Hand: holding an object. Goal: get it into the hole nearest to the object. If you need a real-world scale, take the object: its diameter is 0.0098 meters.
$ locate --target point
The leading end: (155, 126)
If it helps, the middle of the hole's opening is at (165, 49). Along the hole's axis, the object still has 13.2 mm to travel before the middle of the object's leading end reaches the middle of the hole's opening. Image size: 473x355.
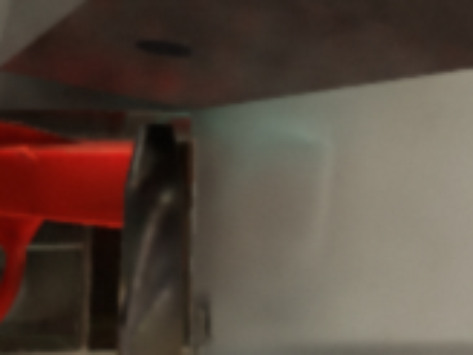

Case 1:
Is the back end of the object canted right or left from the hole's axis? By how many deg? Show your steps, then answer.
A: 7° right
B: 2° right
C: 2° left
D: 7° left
Leading end at (155, 126)
30 mm back along its center line: (150, 324)
If it were straight, that would be at (126, 323)
The difference has a component of 24.0 px right
At about 6.48 px/mm, that's 24.0 / 6.48 = 3.7 mm
Its back end leans asin(3.7 / 30) = 7° that way, so its leading end points left
Answer: A
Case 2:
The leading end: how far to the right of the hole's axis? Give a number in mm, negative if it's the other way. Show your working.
Leading end at (155, 126), hole at (165, 49)
Gap along the axis ≈ 13.2 mm
Pushed straight in, it lands at (166, 51)
Its miss has a component of 1.6 px right
Scale that way ≈ 5.62 px/mm
Offset = 1.6 / 5.62 = 0.3 mm
Answer: 0.3
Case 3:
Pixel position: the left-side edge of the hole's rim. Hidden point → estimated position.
(134, 44)
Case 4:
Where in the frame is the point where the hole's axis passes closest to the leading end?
(154, 124)
